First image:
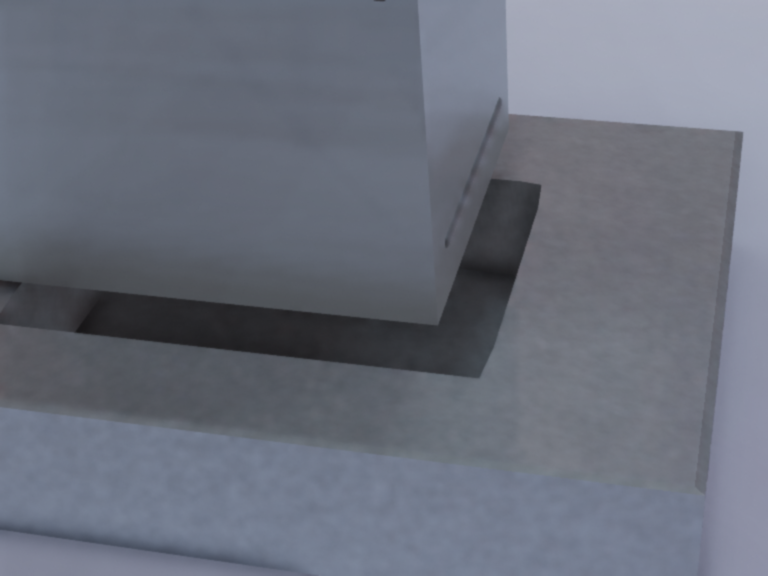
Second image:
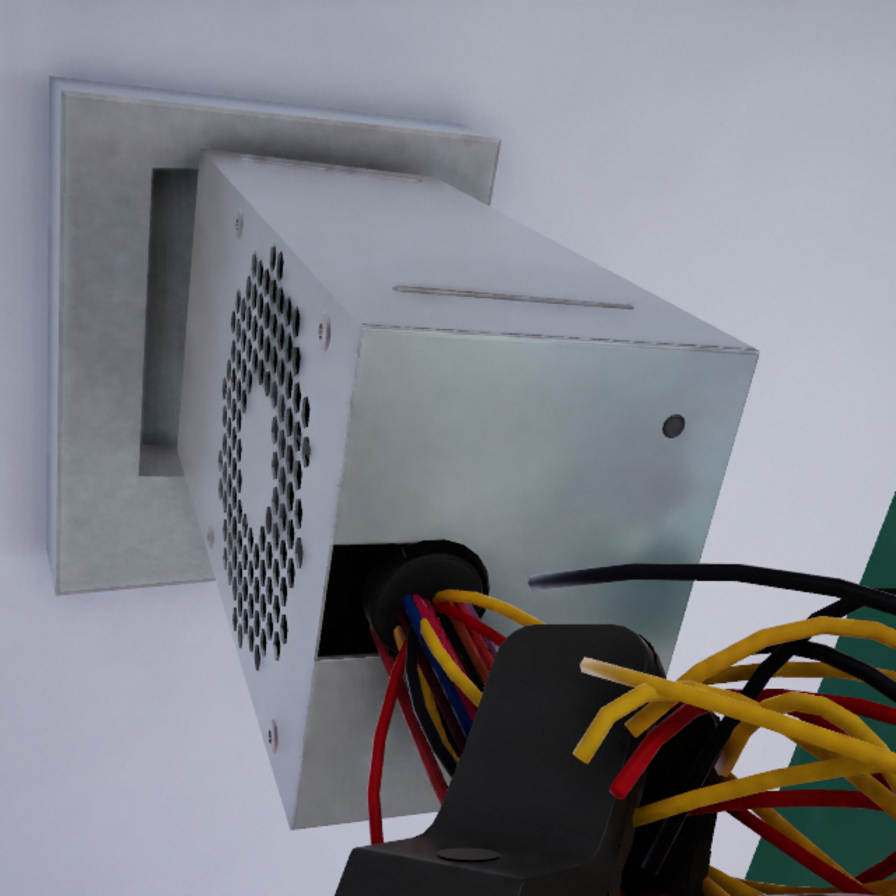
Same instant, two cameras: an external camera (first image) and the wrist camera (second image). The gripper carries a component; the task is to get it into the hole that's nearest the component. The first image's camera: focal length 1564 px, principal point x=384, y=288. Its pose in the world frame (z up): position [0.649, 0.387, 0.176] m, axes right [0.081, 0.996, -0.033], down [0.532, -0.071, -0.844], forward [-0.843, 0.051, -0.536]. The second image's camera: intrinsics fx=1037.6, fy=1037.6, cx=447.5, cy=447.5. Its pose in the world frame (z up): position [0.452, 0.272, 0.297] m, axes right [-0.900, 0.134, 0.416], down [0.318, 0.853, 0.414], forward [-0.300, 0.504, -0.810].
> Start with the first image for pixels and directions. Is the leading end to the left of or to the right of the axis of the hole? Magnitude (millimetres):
left, 3.7 mm
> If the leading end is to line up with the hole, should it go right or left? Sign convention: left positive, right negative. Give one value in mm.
-3.7
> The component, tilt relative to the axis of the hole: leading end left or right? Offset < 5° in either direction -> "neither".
neither
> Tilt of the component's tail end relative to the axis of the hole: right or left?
left
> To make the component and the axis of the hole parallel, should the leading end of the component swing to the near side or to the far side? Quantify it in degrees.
near side, 4°
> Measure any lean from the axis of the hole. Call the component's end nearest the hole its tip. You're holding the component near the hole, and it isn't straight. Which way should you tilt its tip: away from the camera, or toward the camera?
toward
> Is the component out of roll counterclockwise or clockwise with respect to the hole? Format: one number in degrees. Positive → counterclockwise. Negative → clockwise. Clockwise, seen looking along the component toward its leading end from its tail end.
-1
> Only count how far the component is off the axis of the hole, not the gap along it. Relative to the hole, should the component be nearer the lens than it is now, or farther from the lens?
Nearer
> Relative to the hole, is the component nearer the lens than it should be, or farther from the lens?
Farther
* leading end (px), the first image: x=261, y=200
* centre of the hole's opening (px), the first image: x=284, y=248
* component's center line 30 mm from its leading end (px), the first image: x=241, y=60
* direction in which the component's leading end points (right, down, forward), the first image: [0.07, 0.80, 0.60]
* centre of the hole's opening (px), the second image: x=267, y=333
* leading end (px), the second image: x=304, y=315
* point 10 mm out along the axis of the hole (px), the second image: x=277, y=345
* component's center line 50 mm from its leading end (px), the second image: x=351, y=376
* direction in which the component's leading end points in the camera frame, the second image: [-0.34, -0.40, 0.85]
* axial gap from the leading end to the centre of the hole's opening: 4.7 mm
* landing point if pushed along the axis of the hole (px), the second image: x=299, y=309
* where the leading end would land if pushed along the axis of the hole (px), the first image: x=262, y=222
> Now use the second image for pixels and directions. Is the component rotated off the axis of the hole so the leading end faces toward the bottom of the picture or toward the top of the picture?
down
